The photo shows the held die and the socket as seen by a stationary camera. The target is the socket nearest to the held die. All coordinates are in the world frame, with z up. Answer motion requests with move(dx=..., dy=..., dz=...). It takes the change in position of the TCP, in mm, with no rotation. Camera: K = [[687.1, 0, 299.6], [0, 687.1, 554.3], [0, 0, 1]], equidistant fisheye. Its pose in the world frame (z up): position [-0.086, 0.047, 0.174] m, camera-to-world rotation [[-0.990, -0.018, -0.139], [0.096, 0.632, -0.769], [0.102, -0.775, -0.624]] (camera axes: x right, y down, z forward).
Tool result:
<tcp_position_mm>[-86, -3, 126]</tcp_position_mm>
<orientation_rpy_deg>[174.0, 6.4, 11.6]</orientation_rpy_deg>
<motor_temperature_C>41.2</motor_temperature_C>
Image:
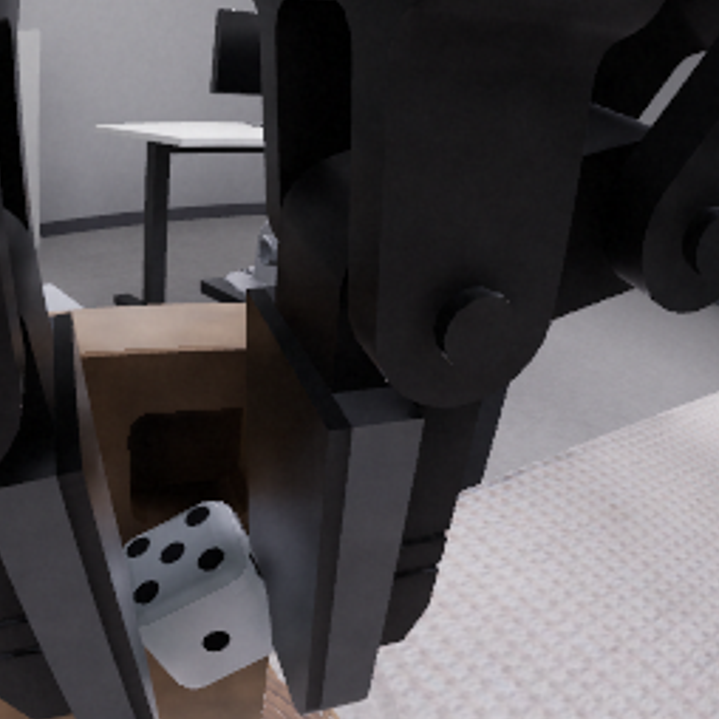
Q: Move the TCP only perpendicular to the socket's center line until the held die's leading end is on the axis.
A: move(dx=-1, dy=0, dz=10)
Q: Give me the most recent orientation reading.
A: [174.0, 6.4, 11.6]
